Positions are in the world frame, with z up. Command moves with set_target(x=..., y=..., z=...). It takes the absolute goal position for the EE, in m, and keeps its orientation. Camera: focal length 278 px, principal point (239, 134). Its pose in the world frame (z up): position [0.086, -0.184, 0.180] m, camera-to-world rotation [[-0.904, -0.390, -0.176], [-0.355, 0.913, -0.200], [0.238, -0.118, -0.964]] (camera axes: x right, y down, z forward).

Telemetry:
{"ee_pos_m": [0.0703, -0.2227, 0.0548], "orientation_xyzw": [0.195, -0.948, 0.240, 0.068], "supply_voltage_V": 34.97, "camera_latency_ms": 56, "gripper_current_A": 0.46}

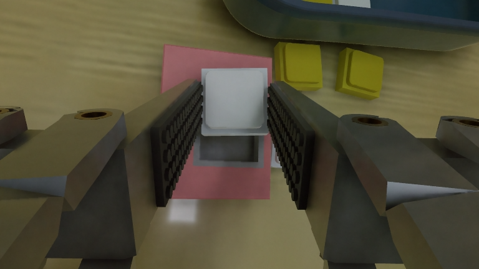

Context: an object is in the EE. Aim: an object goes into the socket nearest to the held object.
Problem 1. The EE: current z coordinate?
0.0548
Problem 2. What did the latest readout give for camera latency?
56 ms
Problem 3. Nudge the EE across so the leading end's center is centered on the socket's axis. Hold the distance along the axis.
set_target(x=0.0654, y=-0.2121, z=0.0548)
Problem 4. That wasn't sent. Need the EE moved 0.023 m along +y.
set_target(x=0.0703, y=-0.1997, z=0.0548)
